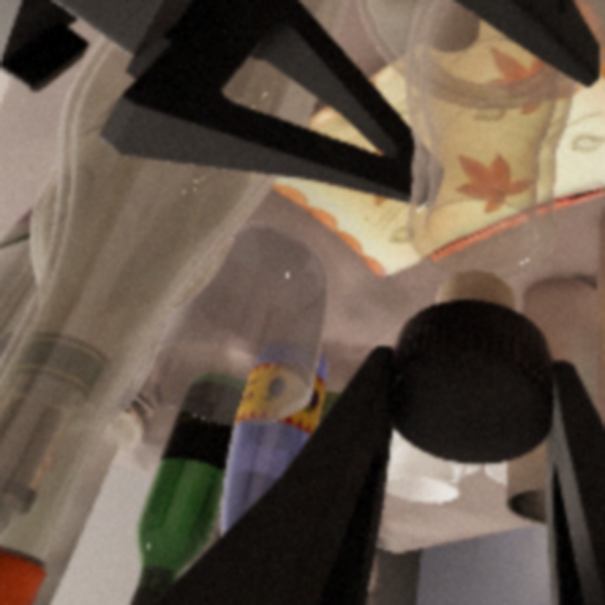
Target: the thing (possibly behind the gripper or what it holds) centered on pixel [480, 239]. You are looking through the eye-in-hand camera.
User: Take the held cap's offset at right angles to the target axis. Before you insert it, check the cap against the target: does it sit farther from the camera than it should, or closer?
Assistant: Farther

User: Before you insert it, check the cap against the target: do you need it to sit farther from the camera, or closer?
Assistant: Closer

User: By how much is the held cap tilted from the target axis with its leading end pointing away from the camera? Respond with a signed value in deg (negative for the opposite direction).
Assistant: +14.0

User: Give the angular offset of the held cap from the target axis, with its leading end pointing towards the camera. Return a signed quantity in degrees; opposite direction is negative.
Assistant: -14.0

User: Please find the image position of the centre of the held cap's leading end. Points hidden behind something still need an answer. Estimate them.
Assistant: x=476, y=297

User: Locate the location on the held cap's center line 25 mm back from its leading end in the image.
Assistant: x=469, y=403

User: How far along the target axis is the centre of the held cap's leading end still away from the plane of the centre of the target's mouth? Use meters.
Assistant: 0.0092 m

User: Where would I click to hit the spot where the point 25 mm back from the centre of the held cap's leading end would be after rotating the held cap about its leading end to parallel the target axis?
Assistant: x=468, y=422

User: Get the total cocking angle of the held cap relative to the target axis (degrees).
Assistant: 14.0°
